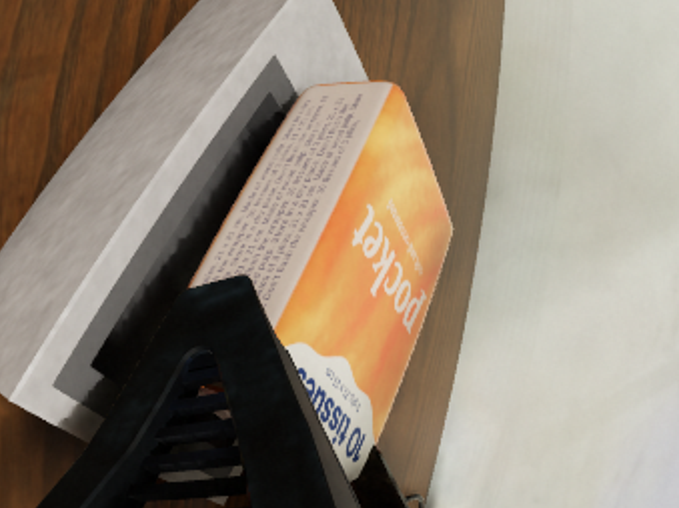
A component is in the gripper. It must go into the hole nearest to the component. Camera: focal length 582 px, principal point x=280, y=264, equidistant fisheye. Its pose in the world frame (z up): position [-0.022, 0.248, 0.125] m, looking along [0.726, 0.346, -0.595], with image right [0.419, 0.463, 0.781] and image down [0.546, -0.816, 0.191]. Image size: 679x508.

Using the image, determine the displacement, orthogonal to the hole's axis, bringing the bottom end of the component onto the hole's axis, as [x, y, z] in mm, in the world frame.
[1.9, -3.2, 0.0]
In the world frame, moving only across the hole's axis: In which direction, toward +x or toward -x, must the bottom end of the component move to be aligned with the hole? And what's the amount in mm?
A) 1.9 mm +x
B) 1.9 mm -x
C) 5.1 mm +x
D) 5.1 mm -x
A
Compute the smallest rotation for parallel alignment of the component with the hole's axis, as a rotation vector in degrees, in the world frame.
[4, 1, 0]
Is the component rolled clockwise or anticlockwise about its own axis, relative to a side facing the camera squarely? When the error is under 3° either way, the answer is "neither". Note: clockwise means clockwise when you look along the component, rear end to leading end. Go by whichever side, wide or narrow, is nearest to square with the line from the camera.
clockwise
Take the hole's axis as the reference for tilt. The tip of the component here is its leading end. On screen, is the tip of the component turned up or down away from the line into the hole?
down
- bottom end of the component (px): x=280, y=276
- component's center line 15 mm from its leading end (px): x=336, y=285
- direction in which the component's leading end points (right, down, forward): [-0.81, -0.13, 0.58]
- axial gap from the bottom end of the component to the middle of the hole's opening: 9.6 mm
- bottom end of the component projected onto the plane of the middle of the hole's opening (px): x=249, y=268
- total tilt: 4.0°
